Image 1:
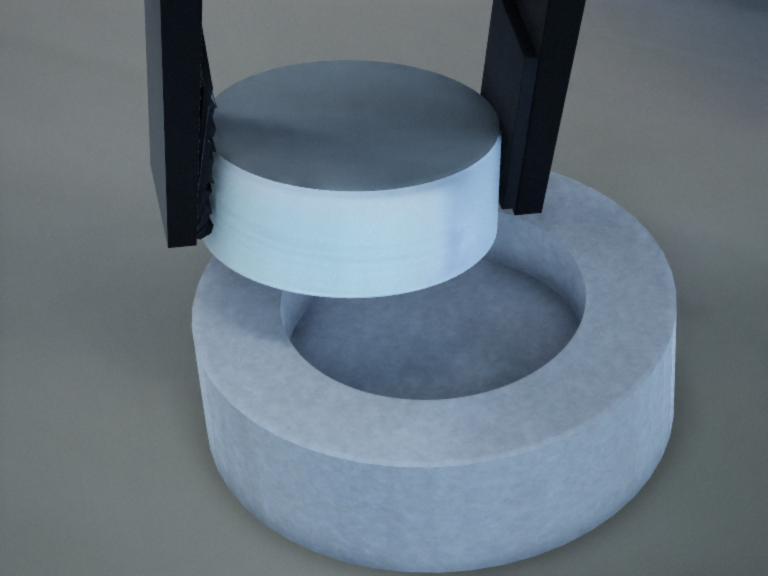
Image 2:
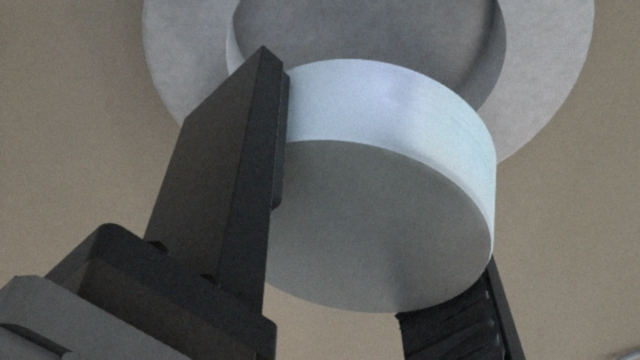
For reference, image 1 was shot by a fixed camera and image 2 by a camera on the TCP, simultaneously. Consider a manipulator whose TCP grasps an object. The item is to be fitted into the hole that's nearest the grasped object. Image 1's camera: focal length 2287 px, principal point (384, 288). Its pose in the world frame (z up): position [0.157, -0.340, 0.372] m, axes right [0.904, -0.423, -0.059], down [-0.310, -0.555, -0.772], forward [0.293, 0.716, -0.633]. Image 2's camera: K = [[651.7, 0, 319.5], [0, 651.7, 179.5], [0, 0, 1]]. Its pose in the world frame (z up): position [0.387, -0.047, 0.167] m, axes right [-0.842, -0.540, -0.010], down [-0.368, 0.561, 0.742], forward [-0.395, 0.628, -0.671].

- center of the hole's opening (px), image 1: (432, 297)
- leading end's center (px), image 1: (348, 223)
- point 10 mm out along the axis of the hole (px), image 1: (430, 263)
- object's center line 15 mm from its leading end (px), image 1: (349, 166)
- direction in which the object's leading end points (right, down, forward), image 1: [-0.02, 0.86, 0.50]
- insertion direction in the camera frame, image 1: [0.06, 0.77, 0.63]
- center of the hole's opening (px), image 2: (364, 63)
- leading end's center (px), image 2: (362, 161)
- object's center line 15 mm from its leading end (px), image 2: (354, 204)
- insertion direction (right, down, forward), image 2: [0.01, -0.74, 0.67]
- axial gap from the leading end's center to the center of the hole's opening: 13.5 mm
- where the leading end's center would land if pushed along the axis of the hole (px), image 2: (360, 126)
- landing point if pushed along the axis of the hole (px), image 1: (352, 268)
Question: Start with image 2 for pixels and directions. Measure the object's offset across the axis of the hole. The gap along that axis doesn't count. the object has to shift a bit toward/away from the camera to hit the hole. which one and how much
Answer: toward, 22.2 mm
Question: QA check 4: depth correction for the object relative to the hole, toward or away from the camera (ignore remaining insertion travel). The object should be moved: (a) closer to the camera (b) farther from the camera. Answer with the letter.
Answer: a
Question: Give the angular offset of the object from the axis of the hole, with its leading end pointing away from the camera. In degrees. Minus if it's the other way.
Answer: -0.3
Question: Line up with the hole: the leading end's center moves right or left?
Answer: right
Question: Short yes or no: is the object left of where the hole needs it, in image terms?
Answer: Yes
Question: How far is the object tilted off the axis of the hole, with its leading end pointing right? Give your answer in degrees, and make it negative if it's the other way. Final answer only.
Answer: 10.1
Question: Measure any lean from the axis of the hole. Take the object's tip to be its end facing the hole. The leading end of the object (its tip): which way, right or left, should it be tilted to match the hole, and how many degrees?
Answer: Left, 10.1°
